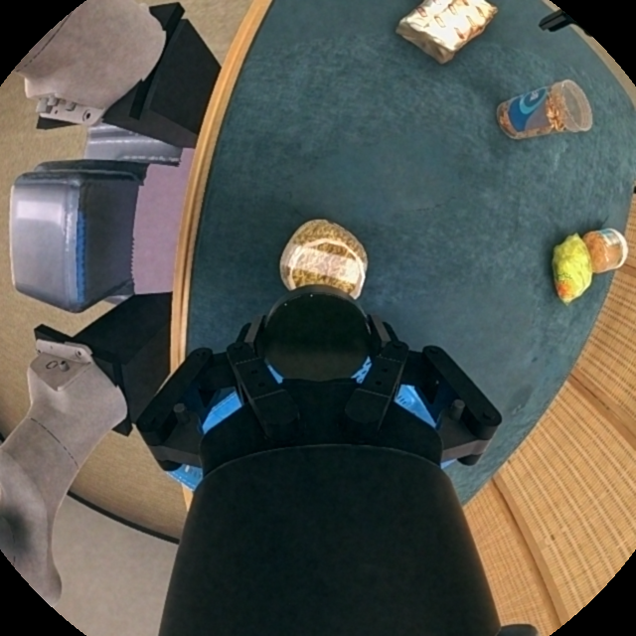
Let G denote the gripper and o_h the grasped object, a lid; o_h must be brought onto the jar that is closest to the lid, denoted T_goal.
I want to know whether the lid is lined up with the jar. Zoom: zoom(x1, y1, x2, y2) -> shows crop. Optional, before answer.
zoom(180, 220, 400, 440)
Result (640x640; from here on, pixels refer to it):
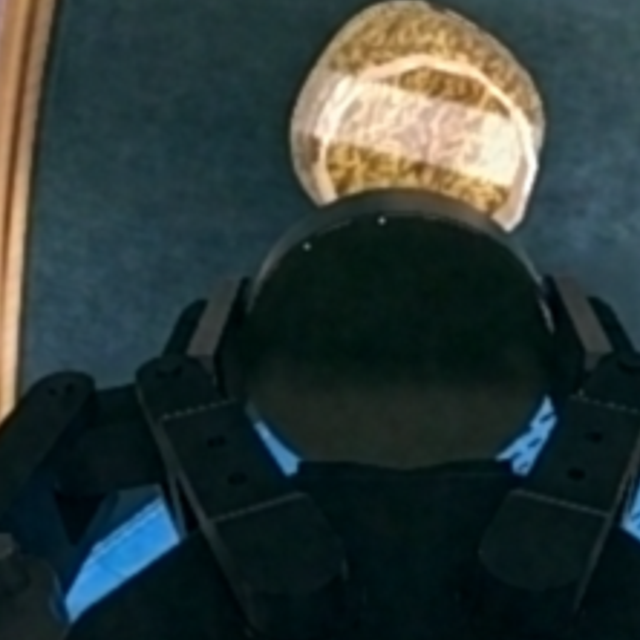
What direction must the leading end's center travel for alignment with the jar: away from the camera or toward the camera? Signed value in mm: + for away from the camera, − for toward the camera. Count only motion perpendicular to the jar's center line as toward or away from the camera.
-21.6
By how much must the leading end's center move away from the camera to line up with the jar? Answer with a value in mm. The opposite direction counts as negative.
-21.6
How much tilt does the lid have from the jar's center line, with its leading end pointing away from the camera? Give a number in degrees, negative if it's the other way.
0
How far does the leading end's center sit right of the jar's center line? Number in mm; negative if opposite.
-12.4
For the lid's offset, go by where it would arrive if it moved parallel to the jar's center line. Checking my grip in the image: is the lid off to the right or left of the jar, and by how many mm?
Left, 12.4 mm
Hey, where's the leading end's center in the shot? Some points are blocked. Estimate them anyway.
(397, 325)
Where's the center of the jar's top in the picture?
(426, 170)
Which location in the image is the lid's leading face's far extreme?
(417, 444)
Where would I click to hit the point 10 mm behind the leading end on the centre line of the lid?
(398, 347)
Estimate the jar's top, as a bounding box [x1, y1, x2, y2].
[318, 62, 534, 270]
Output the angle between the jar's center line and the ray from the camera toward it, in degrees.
16°
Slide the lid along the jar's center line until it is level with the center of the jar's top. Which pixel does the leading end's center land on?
(391, 253)
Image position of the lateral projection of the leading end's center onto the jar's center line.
(441, 225)
